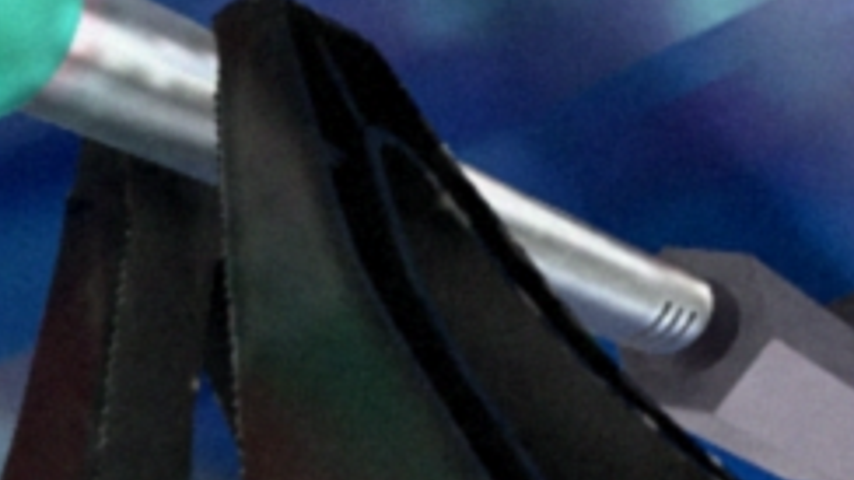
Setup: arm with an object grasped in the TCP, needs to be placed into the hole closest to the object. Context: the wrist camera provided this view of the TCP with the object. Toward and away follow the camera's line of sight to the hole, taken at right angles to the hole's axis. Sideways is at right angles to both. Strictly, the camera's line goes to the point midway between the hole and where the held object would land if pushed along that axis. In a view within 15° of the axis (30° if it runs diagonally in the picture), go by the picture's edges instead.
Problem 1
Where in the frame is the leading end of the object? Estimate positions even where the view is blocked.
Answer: (673, 313)
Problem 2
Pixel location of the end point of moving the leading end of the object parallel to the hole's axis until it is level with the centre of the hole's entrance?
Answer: (702, 330)
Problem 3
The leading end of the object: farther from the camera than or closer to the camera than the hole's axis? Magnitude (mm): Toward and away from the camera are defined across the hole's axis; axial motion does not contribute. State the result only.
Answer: closer, 1.6 mm
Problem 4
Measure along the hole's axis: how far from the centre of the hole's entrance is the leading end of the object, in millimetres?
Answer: 7.1 mm
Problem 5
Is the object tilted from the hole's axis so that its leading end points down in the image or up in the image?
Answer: up
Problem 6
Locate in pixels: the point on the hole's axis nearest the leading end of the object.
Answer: (659, 310)
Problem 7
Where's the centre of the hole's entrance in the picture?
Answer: (688, 327)
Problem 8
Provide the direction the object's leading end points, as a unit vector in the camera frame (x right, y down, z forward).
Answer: [0.48, 0.27, 0.83]
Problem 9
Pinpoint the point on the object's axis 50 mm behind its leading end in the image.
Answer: (401, 200)
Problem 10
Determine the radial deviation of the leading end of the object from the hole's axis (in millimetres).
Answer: 1.7 mm
